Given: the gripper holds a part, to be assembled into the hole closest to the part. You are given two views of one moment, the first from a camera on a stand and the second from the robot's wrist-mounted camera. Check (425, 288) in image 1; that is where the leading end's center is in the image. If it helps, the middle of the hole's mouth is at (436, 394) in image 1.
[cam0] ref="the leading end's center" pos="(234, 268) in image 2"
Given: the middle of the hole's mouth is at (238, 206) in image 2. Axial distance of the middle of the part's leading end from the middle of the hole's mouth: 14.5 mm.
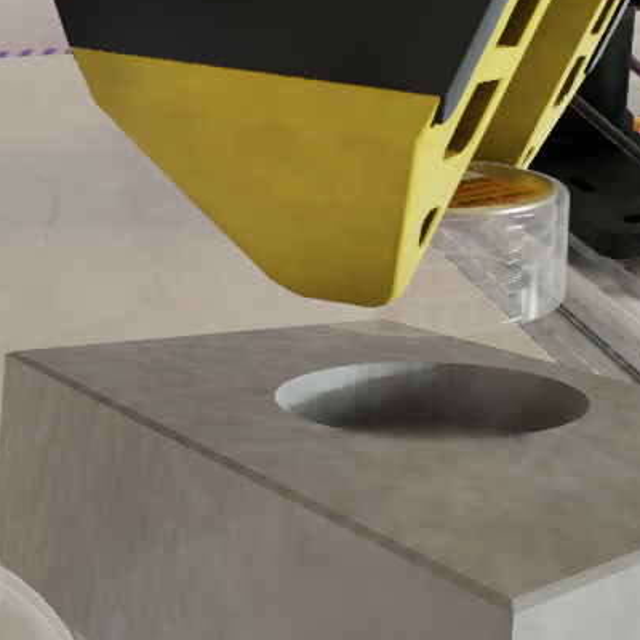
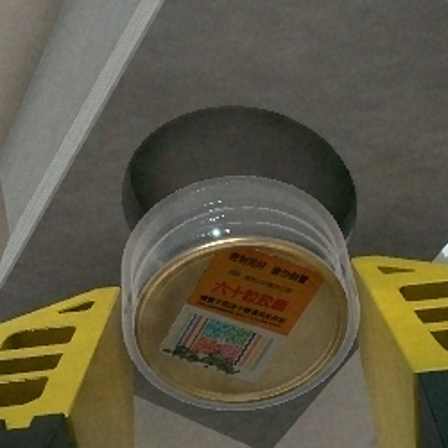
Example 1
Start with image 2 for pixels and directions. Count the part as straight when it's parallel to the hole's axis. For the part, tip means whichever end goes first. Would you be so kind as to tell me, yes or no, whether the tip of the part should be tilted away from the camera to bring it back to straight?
No

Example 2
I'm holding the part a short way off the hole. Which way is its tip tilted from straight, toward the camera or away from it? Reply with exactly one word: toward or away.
away

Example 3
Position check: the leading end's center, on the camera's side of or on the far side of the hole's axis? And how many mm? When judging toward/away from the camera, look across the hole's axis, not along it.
2 mm to the far side

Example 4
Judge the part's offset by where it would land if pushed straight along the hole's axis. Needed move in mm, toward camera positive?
2 mm

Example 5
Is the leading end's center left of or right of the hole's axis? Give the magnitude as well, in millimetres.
1 mm right

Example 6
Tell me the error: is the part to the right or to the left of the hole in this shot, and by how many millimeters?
To the right, 1 millimeter

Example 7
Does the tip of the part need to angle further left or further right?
Further right

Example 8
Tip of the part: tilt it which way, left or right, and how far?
9° to the right
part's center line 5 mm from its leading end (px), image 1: (426, 253)
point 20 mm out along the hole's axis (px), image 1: (447, 250)
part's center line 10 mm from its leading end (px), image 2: (239, 306)
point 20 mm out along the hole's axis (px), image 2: (228, 277)
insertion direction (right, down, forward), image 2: [0.11, -0.57, 0.82]
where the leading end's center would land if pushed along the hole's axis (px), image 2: (241, 217)
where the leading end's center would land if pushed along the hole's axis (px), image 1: (417, 393)
